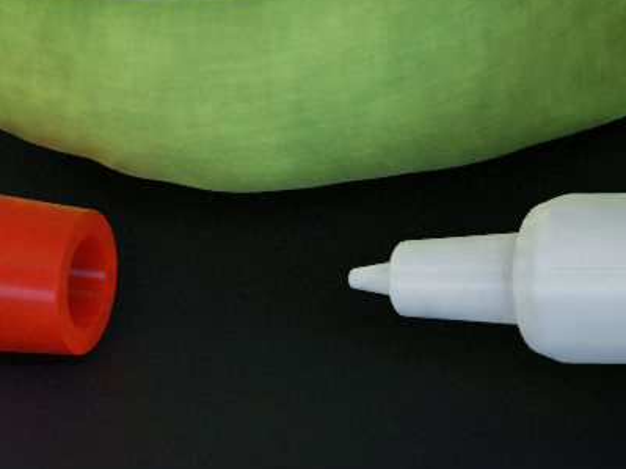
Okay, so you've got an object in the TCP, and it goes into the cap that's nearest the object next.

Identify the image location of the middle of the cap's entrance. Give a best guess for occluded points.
[87, 282]

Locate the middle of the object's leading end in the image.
[351, 278]

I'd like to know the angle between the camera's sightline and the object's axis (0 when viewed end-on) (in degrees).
65 deg

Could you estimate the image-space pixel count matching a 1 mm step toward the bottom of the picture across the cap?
9.1

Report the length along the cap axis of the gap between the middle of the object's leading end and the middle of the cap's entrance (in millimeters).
30.8 mm

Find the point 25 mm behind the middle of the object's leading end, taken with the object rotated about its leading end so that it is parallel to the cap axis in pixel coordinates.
[570, 300]

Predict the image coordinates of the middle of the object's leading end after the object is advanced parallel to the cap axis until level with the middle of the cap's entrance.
[91, 252]

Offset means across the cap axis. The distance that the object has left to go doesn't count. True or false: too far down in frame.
False

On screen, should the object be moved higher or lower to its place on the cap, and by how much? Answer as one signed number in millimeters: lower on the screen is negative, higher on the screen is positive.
-3.4 mm

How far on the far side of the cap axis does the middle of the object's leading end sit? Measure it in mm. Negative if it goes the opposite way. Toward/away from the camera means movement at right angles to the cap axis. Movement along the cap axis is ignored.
0.1

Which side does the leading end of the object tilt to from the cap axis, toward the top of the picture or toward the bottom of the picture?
down

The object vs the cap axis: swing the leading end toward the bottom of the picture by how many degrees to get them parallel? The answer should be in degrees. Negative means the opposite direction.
-5

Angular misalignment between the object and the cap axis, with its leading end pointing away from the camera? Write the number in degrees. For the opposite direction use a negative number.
4

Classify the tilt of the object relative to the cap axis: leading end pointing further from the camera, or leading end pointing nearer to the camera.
further
